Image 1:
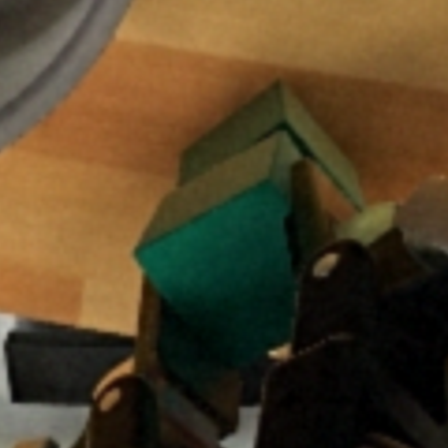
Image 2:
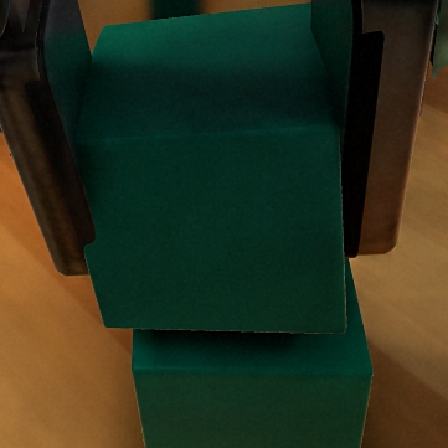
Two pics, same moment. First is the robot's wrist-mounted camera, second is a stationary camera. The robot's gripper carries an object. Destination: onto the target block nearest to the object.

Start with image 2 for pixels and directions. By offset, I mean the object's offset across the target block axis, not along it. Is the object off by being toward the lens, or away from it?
Away from the lens, 1.6 mm.

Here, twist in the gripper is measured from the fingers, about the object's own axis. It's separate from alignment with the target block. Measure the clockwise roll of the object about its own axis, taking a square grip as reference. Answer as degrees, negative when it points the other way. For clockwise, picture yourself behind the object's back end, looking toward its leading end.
6

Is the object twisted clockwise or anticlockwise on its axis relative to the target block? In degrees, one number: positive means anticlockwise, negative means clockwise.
-5

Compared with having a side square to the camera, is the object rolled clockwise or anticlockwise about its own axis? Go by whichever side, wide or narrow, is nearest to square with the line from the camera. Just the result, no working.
clockwise

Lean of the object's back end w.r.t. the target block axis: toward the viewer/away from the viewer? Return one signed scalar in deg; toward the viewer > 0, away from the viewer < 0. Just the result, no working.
-6

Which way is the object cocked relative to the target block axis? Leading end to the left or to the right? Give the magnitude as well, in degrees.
right, 5°

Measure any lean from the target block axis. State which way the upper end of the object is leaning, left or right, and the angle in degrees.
Left, 5 degrees
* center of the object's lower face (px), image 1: (261, 220)
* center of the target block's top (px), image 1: (272, 213)
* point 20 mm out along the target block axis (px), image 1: (276, 257)
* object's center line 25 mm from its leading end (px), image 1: (246, 273)
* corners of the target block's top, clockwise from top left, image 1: (172, 201), (286, 119), (371, 222), (259, 299)
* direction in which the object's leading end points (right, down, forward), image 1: [0.14, -0.14, 0.98]
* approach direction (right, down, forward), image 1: [0.01, -0.18, 0.98]
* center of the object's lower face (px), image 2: (226, 252)
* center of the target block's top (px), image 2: (241, 280)
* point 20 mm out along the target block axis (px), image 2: (239, 173)
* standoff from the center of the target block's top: 3.9 mm
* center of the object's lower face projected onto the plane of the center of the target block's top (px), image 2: (226, 271)
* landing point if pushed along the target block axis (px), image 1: (260, 212)

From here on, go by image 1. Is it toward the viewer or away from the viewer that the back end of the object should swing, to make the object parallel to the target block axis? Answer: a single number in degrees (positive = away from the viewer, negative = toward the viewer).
3
